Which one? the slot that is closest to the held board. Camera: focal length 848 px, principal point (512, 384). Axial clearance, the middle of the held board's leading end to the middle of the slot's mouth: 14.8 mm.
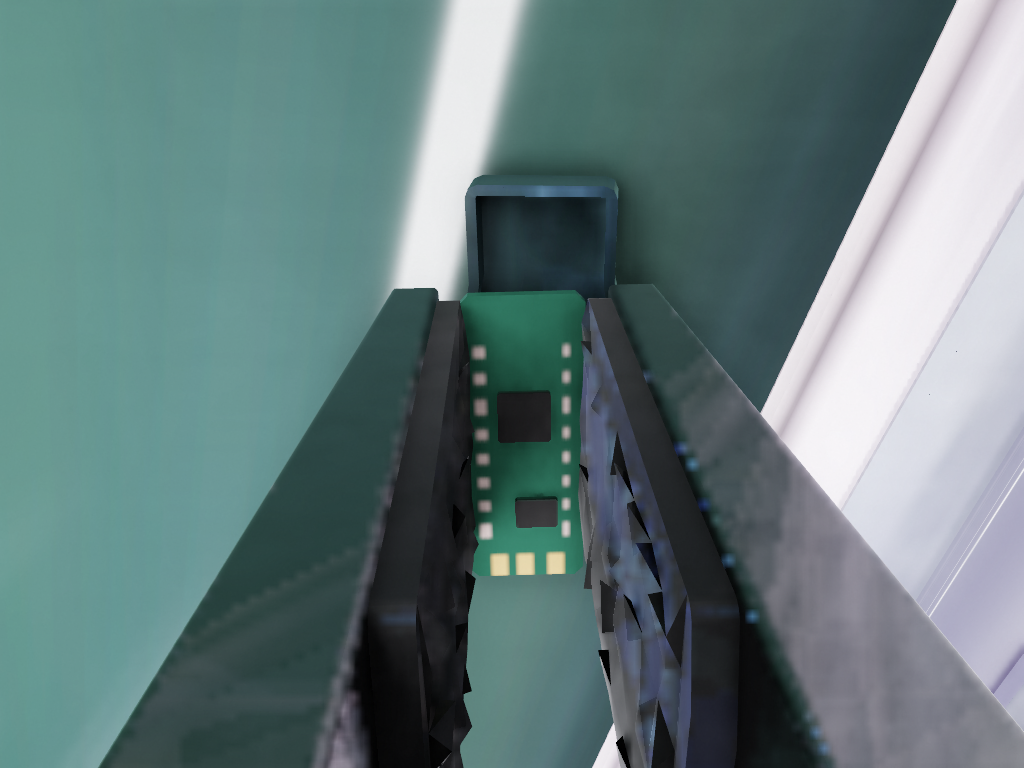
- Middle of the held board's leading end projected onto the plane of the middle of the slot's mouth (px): (540, 367)
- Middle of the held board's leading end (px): (524, 438)
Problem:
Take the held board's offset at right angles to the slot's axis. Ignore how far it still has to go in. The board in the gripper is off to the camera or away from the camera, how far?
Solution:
Away from the camera, 3.4 mm.
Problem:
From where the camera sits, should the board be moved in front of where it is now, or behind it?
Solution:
in front
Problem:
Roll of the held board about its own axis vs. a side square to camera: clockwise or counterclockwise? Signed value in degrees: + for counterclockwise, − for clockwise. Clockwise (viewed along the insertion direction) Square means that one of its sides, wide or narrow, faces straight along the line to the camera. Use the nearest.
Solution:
-2
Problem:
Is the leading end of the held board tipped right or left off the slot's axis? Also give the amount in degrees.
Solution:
Left, 7°
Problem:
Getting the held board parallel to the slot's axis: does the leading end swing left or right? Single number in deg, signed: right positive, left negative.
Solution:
+7
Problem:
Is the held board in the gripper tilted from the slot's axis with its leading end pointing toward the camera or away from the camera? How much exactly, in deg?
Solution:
Away, 8°
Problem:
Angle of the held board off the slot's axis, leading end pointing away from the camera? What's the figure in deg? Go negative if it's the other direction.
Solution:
+8
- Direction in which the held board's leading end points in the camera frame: [-0.01, -0.38, 0.93]
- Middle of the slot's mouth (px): (541, 338)
